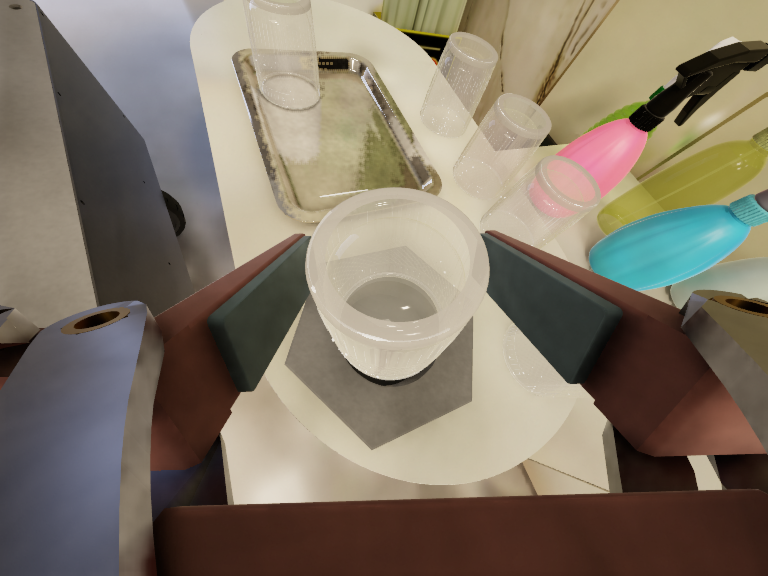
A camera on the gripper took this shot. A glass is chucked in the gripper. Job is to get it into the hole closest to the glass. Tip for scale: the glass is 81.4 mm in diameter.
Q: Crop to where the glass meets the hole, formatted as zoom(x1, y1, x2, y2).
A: zoom(250, 260, 490, 500)
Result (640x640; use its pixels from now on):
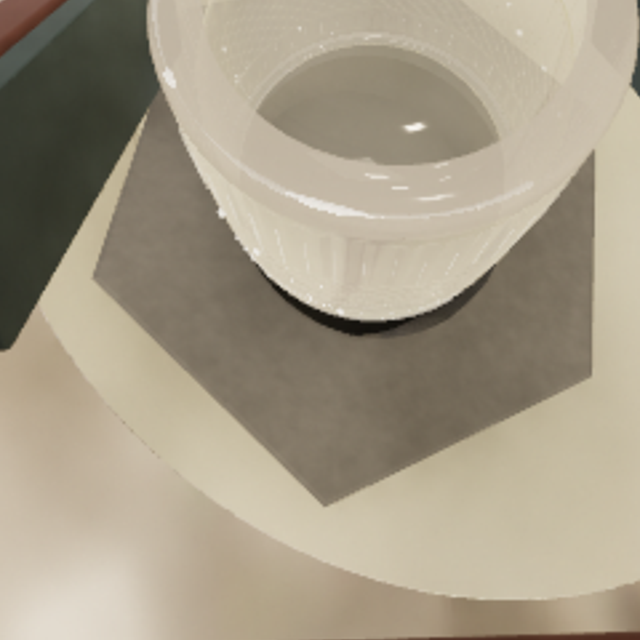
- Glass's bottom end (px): [372, 163]
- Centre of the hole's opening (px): [378, 184]
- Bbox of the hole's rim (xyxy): [234, 55, 510, 336]
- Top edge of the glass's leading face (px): [370, 34]
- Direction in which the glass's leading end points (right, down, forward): [-0.01, 0.41, 0.91]

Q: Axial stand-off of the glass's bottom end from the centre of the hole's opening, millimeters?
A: Unclear from this far: probably 0 to 19 mm. A closer look would help.
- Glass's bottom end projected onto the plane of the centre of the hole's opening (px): [364, 171]
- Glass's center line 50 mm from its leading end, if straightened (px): [427, 105]

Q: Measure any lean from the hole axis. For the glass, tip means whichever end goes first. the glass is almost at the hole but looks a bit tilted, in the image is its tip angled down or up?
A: its tip is angled down.

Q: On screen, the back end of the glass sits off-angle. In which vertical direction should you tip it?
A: Down

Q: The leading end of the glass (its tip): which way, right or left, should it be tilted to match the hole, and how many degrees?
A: Left, 11°

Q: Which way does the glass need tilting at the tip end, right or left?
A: Left

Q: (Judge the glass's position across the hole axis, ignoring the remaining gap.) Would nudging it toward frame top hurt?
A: Yes

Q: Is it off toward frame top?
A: Yes
